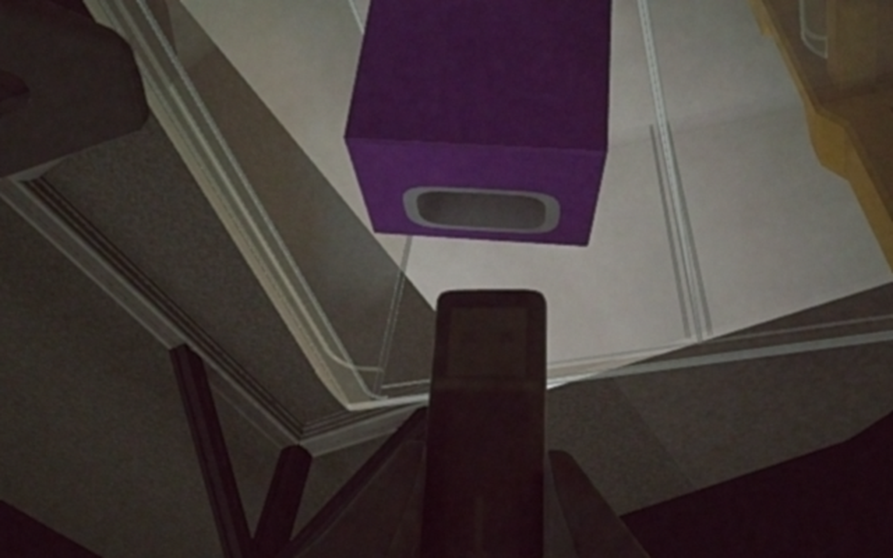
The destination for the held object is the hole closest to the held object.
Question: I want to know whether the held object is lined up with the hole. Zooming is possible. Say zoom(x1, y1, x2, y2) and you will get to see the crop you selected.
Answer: zoom(260, 88, 730, 558)
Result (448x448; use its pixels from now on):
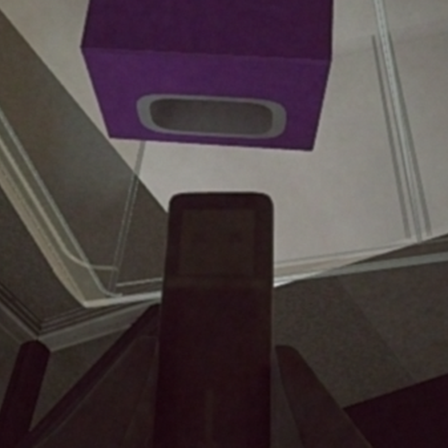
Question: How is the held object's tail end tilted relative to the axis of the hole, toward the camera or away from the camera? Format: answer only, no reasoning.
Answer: Toward
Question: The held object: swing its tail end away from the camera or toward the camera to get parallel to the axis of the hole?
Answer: Away
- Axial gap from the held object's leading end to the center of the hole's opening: 7.9 mm
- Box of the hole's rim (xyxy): [149, 98, 273, 134]
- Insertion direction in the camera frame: [0.11, -0.90, 0.41]
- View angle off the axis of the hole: 60°
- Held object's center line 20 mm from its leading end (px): (216, 310)
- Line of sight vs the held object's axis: 63°
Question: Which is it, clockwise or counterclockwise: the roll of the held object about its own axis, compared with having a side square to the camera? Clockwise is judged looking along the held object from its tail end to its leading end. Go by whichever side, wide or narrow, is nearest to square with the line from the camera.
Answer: Counterclockwise
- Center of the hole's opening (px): (211, 117)
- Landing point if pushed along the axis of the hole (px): (225, 160)
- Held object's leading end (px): (221, 200)
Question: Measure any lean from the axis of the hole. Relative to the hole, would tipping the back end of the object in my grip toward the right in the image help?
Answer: No
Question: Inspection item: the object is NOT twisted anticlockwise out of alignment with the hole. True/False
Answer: False
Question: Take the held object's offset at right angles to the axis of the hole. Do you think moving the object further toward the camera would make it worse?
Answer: No
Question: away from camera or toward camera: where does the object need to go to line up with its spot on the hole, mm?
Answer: toward camera, 15.2 mm
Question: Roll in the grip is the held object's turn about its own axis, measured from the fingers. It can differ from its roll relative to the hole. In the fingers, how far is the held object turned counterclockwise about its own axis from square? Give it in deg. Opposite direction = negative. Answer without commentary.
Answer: 6
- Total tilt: 5°
